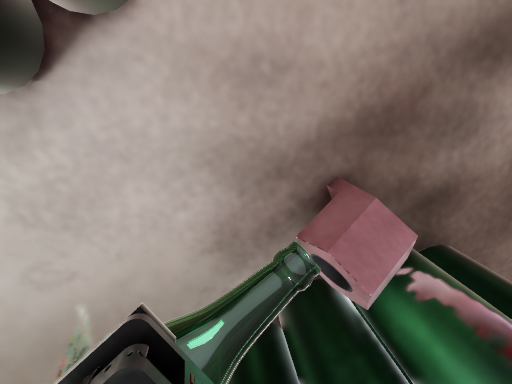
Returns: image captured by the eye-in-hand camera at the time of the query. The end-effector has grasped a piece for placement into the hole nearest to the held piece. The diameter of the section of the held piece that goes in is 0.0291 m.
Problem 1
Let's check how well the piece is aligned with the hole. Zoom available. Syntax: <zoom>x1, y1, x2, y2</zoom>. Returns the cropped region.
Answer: <zoom>150, 164, 370, 384</zoom>
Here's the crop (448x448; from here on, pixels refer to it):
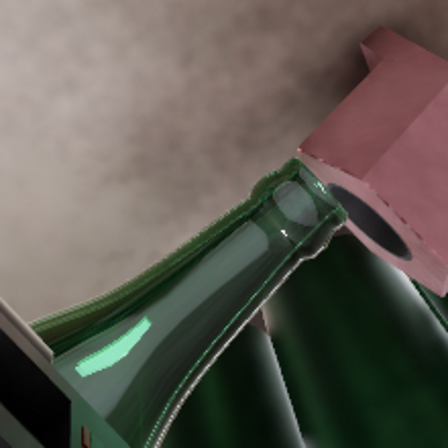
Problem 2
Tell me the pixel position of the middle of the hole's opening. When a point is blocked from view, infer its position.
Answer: (366, 221)
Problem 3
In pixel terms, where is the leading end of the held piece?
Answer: (321, 185)
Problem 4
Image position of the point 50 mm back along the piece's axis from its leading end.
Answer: (204, 290)
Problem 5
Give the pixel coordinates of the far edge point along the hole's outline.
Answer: (358, 227)
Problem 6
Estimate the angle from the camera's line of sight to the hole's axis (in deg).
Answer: 76°
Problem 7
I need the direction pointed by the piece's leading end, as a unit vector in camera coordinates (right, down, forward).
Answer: [0.76, -0.65, 0.07]
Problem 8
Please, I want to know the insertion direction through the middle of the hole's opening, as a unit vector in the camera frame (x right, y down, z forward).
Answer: [0.72, -0.65, 0.26]
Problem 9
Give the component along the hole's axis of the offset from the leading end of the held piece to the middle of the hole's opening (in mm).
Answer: 2.6 mm
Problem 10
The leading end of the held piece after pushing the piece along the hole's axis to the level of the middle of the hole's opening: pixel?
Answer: (326, 180)
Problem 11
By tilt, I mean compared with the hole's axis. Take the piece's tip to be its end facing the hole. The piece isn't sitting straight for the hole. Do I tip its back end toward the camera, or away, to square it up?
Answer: Toward
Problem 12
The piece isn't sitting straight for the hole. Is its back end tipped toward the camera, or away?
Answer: Away
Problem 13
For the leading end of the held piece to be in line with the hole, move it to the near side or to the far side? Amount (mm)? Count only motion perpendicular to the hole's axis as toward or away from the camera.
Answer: Can't tell exactly from this view: probably between 5.0 mm to the near side and 7.0 mm to the far side. I'd look again from closer, or from another side.
